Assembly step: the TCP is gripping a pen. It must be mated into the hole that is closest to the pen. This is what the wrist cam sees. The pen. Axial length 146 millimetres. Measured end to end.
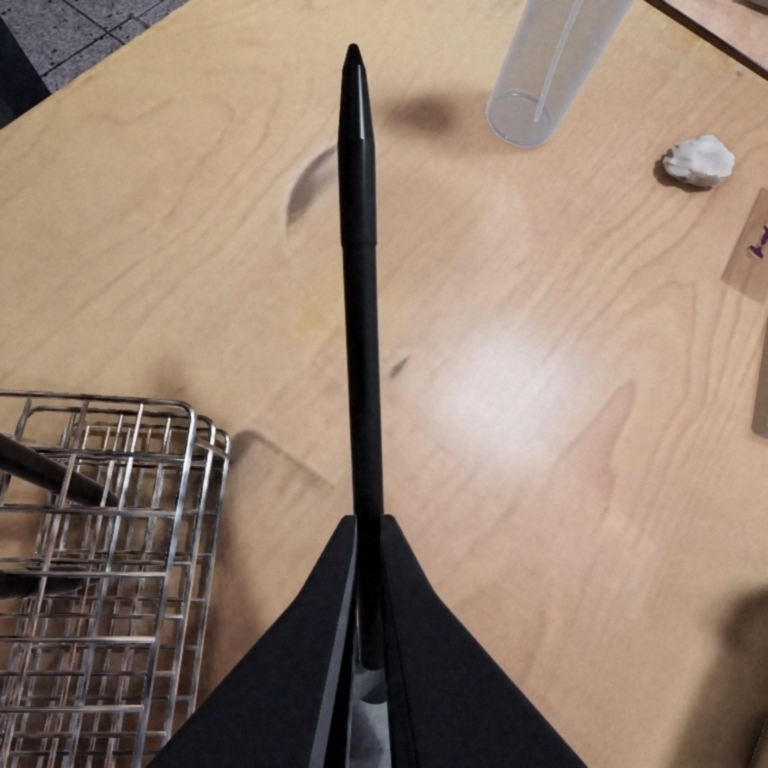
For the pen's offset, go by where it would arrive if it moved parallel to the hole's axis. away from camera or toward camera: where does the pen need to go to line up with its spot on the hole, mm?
toward camera, 4 mm
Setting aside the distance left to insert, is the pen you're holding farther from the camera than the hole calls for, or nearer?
Farther
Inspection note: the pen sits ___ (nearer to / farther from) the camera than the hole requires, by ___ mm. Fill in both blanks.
Farther from, 4 mm
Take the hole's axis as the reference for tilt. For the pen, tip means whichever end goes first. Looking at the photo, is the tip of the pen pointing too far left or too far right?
It's pointing too far right.
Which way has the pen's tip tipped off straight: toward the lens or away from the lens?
Toward the lens, by 3°.
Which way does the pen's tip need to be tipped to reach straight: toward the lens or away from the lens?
Away from the lens, by 3°.
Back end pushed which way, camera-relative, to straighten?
Toward the camera.
